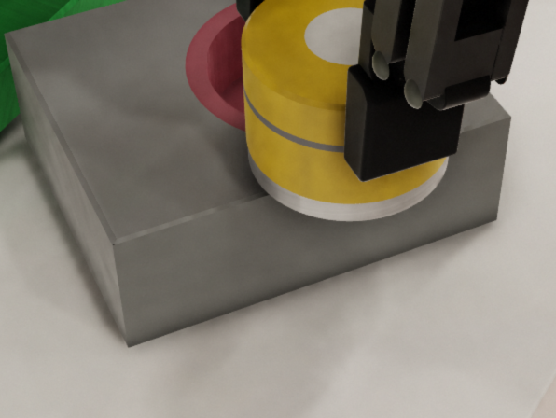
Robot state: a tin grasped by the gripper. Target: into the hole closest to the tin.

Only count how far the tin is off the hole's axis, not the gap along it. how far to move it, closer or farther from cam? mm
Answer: farther, 31.8 mm
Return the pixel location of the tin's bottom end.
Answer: [348, 151]
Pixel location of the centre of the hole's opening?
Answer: [307, 60]
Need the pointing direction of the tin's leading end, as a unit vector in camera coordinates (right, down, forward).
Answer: [0.01, 0.68, 0.74]
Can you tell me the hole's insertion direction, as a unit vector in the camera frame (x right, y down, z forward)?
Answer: [0.00, 0.68, 0.73]
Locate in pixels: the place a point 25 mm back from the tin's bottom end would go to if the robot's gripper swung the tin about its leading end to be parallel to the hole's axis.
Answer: [351, 44]
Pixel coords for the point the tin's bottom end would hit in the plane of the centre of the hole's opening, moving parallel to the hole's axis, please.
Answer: [347, 165]
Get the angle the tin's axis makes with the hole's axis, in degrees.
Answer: 0.4°
